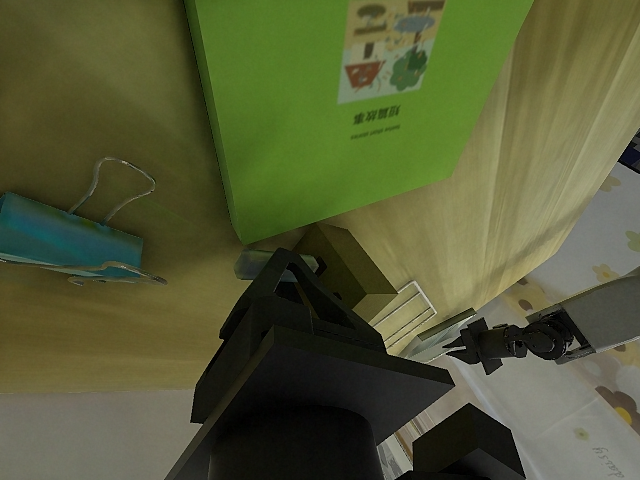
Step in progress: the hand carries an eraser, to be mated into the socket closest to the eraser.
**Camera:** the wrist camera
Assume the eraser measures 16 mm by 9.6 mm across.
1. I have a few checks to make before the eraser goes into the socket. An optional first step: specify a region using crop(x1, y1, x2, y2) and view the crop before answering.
crop(210, 180, 360, 330)
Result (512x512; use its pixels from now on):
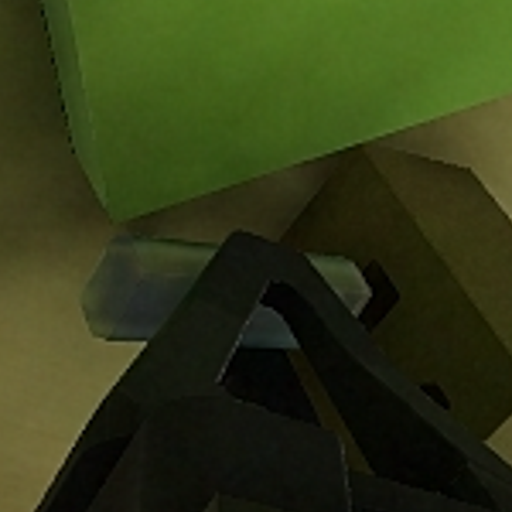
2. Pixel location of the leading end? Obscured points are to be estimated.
(346, 304)
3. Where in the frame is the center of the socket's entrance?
(361, 307)
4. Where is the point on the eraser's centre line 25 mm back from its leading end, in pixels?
(234, 296)
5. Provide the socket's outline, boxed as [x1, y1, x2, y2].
[323, 256, 402, 357]
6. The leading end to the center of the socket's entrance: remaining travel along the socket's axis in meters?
0.0028 m
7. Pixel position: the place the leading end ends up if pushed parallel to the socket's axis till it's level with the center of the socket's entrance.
(355, 305)
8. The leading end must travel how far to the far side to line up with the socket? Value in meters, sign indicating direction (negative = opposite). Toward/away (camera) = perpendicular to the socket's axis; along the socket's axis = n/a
-0.0015
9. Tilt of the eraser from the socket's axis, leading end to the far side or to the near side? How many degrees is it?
9.6° to the near side
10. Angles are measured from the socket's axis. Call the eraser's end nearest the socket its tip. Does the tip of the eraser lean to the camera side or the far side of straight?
It leans to the camera side, by 9.6°.
